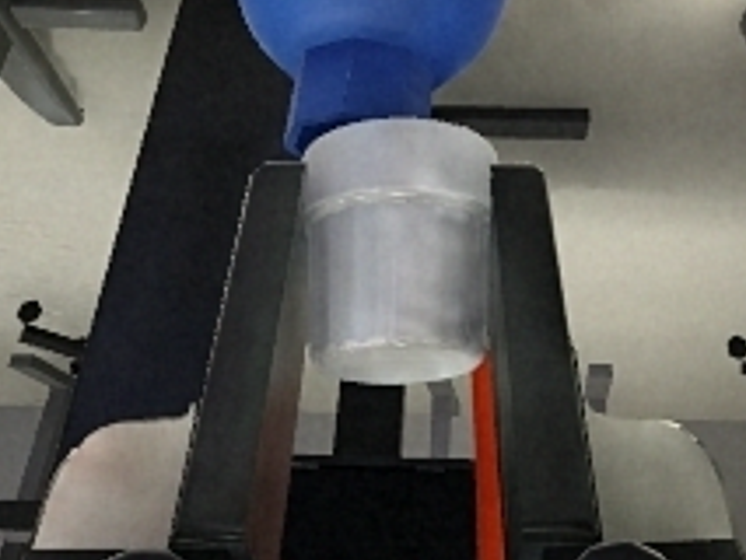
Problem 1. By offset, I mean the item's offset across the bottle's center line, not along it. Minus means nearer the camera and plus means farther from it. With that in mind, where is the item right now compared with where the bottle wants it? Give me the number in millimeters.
-4.9 mm

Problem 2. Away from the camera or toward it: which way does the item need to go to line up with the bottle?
away

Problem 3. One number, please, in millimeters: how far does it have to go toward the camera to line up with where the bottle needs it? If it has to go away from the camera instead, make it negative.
-4.9 mm

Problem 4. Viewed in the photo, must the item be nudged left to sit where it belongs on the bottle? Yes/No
Yes

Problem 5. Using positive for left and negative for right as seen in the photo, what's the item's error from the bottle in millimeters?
-5.9 mm

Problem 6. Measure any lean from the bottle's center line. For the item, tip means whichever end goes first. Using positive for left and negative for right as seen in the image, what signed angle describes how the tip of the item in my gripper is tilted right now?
3°
